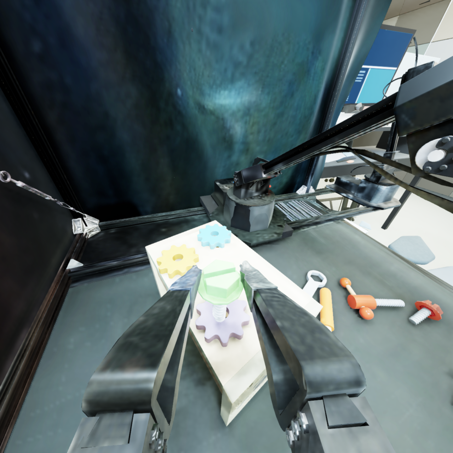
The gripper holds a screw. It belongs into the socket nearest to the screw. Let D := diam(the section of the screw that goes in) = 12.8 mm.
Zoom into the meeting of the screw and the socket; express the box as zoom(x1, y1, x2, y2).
zoom(180, 270, 280, 370)
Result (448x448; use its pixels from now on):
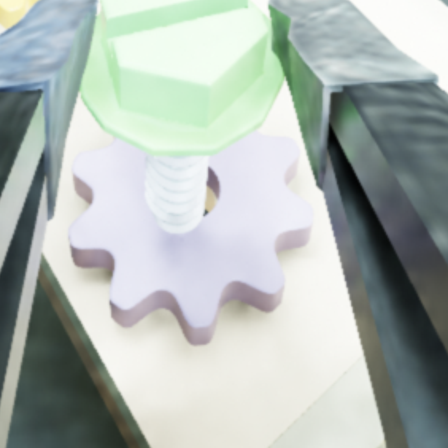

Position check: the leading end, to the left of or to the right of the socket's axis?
left

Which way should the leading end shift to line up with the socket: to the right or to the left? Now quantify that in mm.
right, 2.4 mm

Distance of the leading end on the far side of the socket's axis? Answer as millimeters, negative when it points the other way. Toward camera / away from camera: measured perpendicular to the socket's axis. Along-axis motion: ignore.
-8.9

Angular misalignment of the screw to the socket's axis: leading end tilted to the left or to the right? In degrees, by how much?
left, 1°

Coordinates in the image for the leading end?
[177, 207]

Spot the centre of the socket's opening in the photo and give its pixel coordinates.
[189, 188]

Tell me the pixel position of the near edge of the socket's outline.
[189, 219]

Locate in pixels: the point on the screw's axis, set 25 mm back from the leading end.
[181, 136]

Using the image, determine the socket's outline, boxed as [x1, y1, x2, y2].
[159, 159, 220, 219]

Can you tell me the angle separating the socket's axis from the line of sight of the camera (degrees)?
29°

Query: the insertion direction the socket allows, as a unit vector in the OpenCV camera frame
[-0.02, 0.82, 0.58]

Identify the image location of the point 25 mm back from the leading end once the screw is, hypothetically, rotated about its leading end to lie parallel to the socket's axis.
[178, 136]
